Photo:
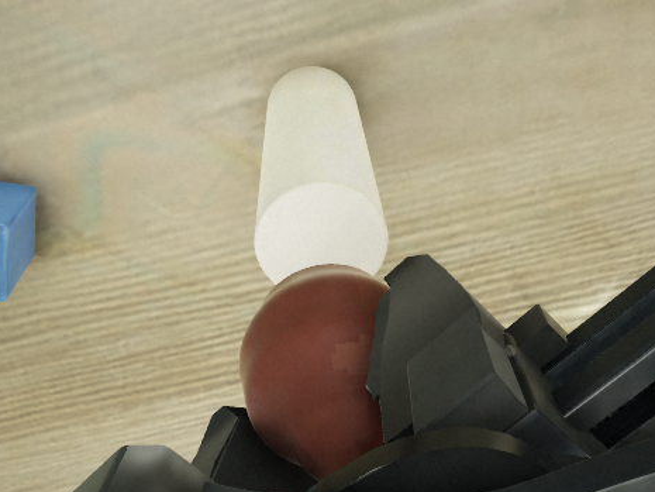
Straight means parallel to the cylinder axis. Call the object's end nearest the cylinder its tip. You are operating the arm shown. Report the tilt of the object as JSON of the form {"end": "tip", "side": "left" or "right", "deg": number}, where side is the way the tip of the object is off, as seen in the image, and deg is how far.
{"end": "tip", "side": "left", "deg": 5.3}
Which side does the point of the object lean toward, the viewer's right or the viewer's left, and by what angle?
The viewer's left, 5.3°
